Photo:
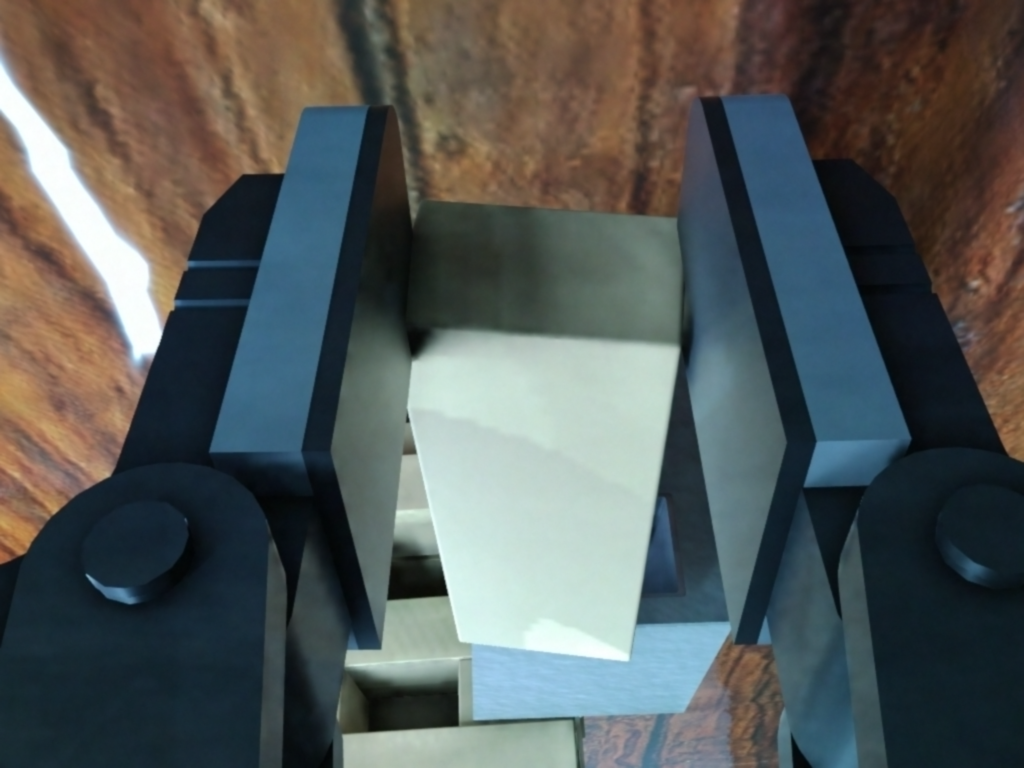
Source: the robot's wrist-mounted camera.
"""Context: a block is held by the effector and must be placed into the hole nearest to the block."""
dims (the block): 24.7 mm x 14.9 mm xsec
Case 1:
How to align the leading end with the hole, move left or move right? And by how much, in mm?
4.6 mm right
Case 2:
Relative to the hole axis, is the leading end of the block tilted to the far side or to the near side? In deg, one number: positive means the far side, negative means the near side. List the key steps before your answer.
If it were straight, the block would be seen about 22° from end-on
It's seen about 23° from end-on
Its rear end leans 23 - 22 = 1° to the far side, so its leading end points to the near side
Answer: -1
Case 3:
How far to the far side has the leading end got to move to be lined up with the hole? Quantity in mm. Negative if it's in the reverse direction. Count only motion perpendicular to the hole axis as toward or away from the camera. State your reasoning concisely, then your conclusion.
Leading end at (549, 603), hole at (590, 545)
Gap along the axis ≈ 10.8 mm
Pushed straight in, it lands at (545, 629)
Its miss has a component of 91.3 px to the near side
Scale that way ≈ 5.87 px/mm
Offset = 91.3 / 5.87 = 15.6 mm
Answer: 15.6
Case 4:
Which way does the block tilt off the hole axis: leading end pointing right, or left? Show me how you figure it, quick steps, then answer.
Leading end at (549, 603)
50 mm back along its center line: (545, 419)
If it were straight, that would be at (575, 426)
The difference has a component of 30.6 px left
At about 9.42 px/mm, that's 30.6 / 9.42 = 3.2 mm
Its rear end leans asin(3.2 / 50) = 4° that way, so its leading end points right
Answer: Right
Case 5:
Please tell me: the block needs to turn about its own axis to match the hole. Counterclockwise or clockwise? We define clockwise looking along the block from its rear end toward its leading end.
Counterclockwise
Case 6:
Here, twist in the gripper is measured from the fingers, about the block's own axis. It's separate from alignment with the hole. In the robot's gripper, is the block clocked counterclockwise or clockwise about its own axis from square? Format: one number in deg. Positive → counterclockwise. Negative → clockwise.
-8
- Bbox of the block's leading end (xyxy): [458, 548, 637, 662]
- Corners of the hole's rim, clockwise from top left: (505, 500), (665, 496), (679, 592), (510, 597)
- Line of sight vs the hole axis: 25°
